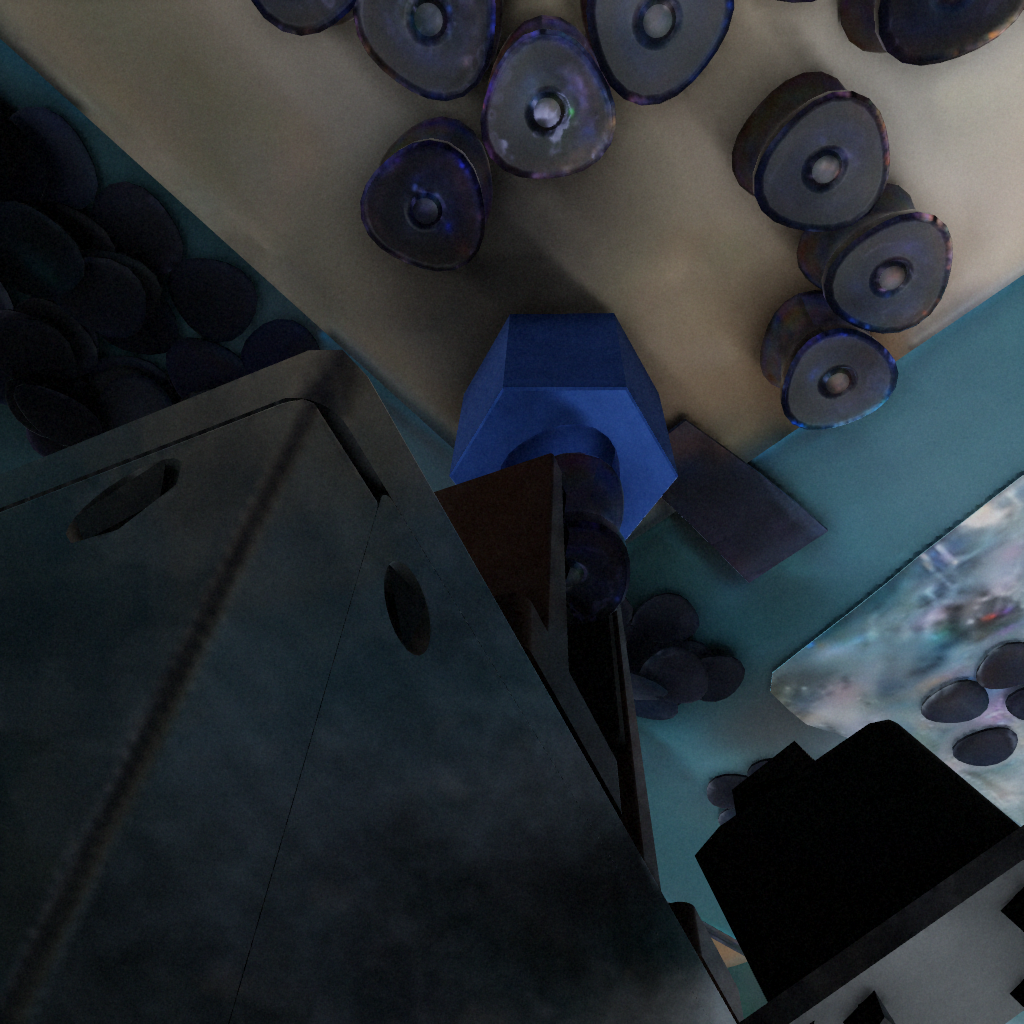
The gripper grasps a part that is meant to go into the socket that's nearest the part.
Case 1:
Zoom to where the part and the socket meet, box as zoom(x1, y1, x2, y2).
zoom(440, 360, 660, 580)
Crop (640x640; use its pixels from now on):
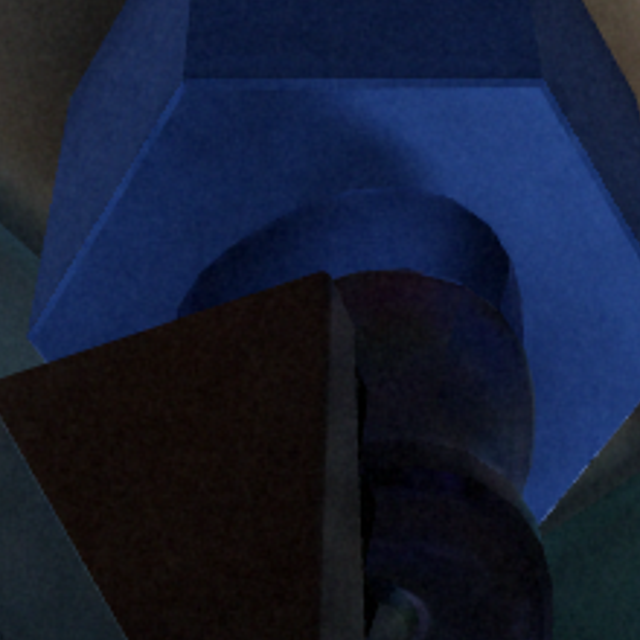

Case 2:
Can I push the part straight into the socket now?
Not yet. Shift the part 2.0 mm away from the camera. Then slide it straight in.
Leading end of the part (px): (362, 419)
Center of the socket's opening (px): (358, 342)
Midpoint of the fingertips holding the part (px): (230, 572)
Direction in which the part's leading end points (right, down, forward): [0.04, -0.60, 0.80]
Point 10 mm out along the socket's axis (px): (360, 427)
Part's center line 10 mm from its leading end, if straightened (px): (365, 514)
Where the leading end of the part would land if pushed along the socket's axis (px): (359, 318)
